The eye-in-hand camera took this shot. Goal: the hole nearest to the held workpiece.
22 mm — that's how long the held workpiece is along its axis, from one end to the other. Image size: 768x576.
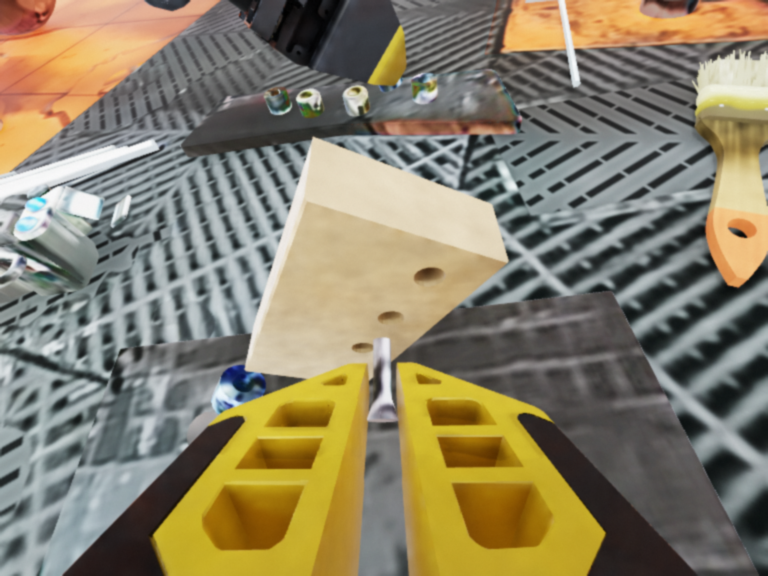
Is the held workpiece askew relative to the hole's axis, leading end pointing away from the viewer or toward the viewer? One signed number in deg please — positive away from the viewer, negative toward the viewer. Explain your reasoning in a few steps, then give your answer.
Leading end at (381, 340)
20 mm back along its center line: (382, 412)
If it were straight, that would be at (383, 410)
The difference has a component of 2.9 px away from the viewer
At about 1.05 px/mm, that's 2.9 / 1.05 = 2.8 mm
Its back end leans asin(2.8 / 20) = 8° that way, so its leading end points toward the viewer
Final answer: -8
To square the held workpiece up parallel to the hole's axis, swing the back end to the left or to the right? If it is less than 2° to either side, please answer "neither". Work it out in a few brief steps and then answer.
Leading end at (381, 340)
20 mm back along its center line: (382, 412)
If it were straight, that would be at (383, 410)
The difference has a component of 1.3 px to the left
At about 3.81 px/mm, that's 1.3 / 3.81 = 0.3 mm
Its back end leans asin(0.3 / 20) = 1° that way, so its leading end points to the right
Final answer: neither
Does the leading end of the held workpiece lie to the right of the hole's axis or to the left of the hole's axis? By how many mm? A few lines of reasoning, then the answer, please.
Leading end at (381, 340), hole at (391, 318)
Gap along the axis ≈ 4.4 mm
Pushed straight in, it lands at (381, 327)
Its miss has a component of 9.9 px to the left
Scale that way ≈ 3.42 px/mm
Offset = 9.9 / 3.42 = 2.9 mm
Final answer: Left, 2.9 mm
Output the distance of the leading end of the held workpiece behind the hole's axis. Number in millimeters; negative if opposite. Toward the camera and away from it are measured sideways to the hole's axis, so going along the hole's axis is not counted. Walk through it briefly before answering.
Leading end at (381, 340), hole at (391, 318)
Gap along the axis ≈ 4.4 mm
Pushed straight in, it lands at (381, 327)
Its miss has a component of 8.4 px away from the viewer
Scale that way ≈ 1.66 px/mm
Offset = 8.4 / 1.66 = 5.1 mm
Final answer: 5.1
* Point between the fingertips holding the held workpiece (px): (382, 378)
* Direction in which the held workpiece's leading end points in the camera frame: [-0.01, -0.89, 0.45]
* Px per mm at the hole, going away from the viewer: 1.7
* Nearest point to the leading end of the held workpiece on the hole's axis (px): (391, 331)
